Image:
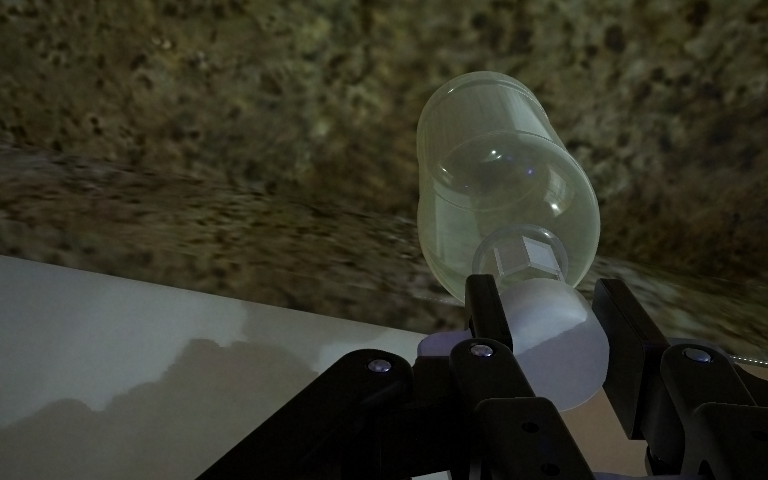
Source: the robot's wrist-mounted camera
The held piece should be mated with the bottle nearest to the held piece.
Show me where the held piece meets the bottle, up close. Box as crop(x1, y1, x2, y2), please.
crop(420, 200, 660, 440)
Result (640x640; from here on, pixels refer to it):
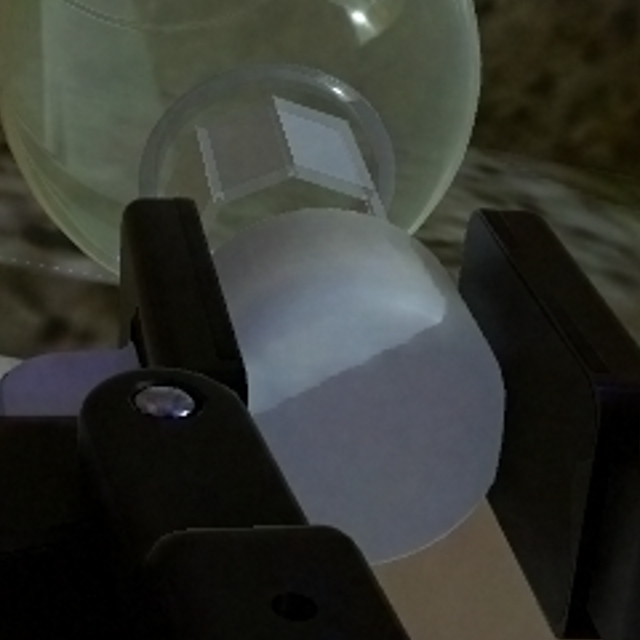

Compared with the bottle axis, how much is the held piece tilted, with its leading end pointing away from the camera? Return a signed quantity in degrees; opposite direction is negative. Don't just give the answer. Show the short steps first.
If it were straight, the held piece would be seen about 35° from end-on
It's seen about 26° from end-on
Its rear end leans 35 - 26 = 9° toward the camera, so its leading end points away from the camera
Final answer: 9

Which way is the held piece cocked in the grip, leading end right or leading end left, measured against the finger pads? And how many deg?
1 degree right

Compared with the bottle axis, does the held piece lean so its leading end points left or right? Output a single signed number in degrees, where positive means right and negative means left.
-2

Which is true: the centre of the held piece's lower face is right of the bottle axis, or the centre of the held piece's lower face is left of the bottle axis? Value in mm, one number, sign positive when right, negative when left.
0.2

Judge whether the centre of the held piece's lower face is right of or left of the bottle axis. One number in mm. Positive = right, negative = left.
0.2

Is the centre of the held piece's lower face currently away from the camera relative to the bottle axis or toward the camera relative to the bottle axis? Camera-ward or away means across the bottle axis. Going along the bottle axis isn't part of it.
away

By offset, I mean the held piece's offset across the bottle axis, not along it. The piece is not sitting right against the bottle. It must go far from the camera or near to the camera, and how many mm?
Near to the camera, by 1.6 mm.

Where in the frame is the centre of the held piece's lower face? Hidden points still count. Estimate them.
(316, 344)

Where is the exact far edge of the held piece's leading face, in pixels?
(355, 470)

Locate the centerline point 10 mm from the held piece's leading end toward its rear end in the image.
(335, 389)

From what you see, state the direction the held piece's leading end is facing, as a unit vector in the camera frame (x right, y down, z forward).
[0.05, -0.28, 0.96]

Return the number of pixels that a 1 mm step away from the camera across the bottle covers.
8.4

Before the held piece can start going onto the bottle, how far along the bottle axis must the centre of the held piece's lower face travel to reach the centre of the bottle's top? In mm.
12.8 mm

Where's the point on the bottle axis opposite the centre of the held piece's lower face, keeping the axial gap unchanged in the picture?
(310, 331)

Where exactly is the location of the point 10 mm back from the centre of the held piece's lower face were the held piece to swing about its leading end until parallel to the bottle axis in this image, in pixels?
(334, 405)

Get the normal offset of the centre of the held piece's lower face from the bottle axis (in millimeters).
1.6
